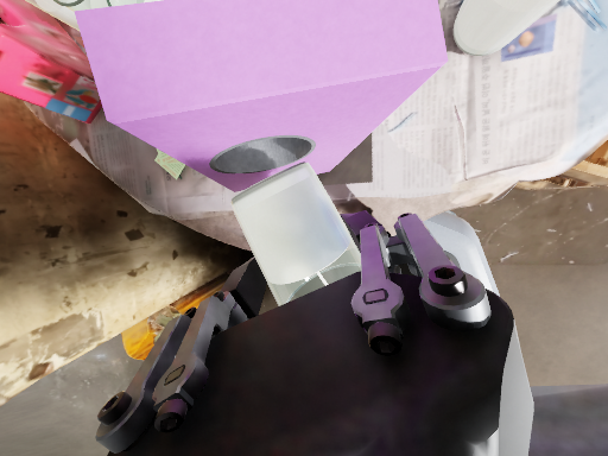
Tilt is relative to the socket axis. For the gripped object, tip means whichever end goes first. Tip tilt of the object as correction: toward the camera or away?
As correction, the tip should be tilted 7° away from the camera.
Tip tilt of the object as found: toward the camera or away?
As found, the tip is tilted 7° toward the camera.
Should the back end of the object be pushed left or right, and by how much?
Left, 14°
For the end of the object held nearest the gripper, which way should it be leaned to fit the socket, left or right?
left
